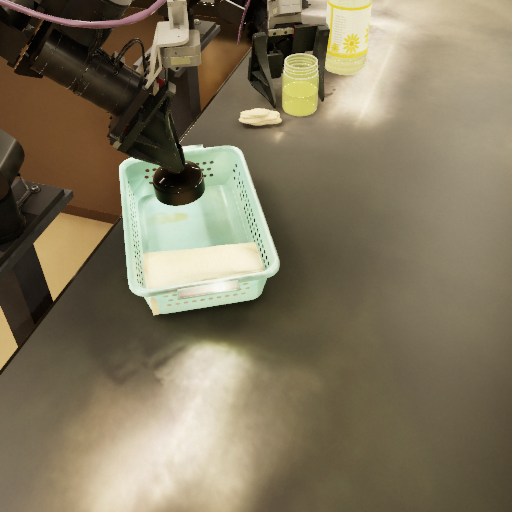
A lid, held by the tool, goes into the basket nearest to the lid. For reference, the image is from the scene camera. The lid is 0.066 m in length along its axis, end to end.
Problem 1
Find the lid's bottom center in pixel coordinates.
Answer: [180, 190]

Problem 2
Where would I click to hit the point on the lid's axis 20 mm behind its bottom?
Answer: [177, 178]

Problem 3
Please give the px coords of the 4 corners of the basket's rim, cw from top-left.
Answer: [121, 159], [237, 145], [278, 269], [133, 291]

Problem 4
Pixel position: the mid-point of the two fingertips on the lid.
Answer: [183, 158]

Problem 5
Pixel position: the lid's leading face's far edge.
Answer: [178, 175]

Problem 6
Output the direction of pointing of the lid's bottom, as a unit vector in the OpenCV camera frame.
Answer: [0.08, 0.72, 0.68]

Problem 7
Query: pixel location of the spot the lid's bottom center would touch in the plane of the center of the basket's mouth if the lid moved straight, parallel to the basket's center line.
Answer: [181, 197]

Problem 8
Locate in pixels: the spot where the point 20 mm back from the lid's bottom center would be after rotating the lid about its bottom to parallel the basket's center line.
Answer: [178, 177]

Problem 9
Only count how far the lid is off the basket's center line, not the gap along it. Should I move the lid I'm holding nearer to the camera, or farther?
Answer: I should move it nearer.

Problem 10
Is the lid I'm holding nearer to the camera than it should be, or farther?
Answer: It's farther than it should be.

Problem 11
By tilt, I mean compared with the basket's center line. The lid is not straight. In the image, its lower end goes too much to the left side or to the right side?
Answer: right

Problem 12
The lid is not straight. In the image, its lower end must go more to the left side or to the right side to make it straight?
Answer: left
